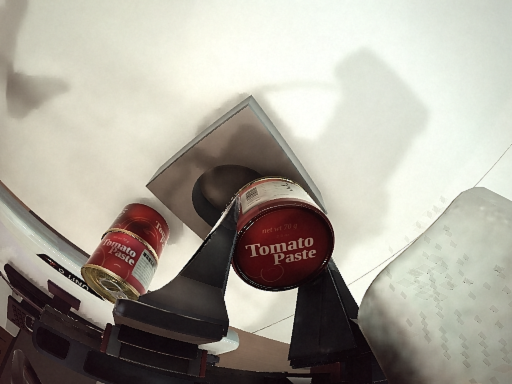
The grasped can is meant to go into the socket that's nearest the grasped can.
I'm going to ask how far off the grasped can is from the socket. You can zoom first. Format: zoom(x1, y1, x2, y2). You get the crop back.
zoom(140, 60, 430, 350)
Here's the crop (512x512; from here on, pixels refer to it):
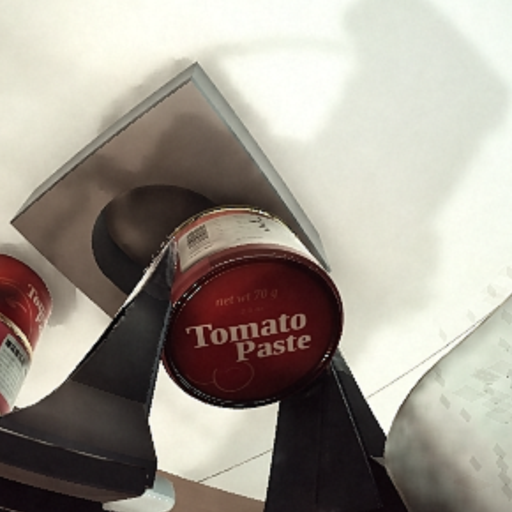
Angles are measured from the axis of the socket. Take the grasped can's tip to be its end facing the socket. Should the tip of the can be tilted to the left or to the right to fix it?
The tip should be tilted to the right.
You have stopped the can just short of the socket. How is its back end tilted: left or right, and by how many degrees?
Right, 7°
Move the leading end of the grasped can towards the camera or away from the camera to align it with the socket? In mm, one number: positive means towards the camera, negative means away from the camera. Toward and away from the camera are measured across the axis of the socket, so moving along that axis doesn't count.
2.1
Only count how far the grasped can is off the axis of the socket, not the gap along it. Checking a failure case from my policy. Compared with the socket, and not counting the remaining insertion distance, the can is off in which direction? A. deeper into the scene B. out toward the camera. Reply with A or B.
A
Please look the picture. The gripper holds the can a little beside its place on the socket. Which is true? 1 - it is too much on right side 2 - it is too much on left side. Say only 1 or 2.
1
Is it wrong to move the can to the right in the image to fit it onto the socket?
Yes
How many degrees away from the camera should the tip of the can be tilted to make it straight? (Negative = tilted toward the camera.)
-15°
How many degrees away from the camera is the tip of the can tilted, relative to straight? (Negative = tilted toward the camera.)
15°
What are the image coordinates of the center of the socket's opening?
(164, 252)
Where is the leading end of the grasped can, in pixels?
(231, 279)
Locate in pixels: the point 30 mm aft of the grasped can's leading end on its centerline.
(249, 323)
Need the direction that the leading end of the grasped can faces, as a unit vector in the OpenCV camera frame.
[-0.11, -0.33, 0.94]
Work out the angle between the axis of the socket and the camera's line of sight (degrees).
37 deg
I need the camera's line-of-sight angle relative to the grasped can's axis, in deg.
27 deg
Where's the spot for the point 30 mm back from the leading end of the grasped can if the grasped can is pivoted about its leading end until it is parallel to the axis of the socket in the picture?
(233, 343)
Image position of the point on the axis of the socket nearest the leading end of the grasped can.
(161, 268)
